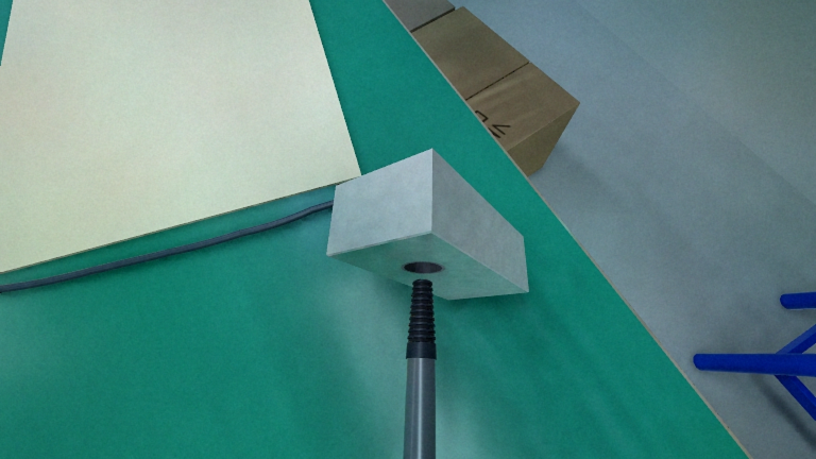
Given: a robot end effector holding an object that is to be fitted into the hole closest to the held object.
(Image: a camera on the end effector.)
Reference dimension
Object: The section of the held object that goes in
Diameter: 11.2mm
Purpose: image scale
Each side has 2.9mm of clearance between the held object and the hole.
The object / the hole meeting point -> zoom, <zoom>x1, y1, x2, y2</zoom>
<zoom>330, 200, 500, 370</zoom>
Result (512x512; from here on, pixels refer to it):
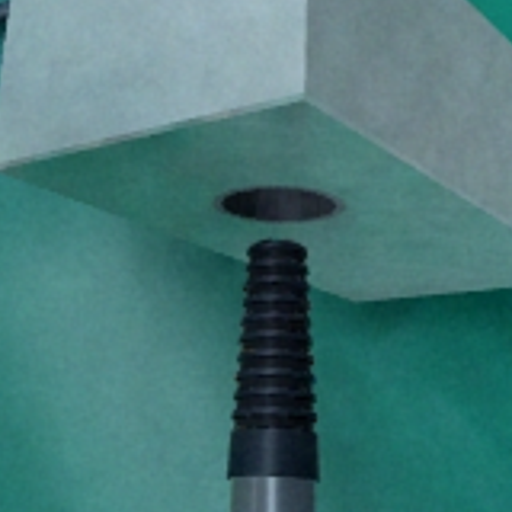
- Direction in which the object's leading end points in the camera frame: [0.04, -0.90, 0.43]
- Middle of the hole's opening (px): (278, 205)
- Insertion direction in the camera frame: [0.04, -0.92, 0.39]
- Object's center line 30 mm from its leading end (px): (273, 472)
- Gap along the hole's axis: 7.7 mm
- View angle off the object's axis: 73°
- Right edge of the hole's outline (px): (337, 207)
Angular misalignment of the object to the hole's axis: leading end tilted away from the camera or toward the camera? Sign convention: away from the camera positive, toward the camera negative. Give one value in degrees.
3
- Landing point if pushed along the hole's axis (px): (278, 192)
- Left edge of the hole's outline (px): (220, 204)
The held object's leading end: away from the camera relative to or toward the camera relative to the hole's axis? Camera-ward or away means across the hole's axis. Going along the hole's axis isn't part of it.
Toward
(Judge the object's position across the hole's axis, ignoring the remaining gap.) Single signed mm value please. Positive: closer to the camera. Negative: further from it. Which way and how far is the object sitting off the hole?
6.8
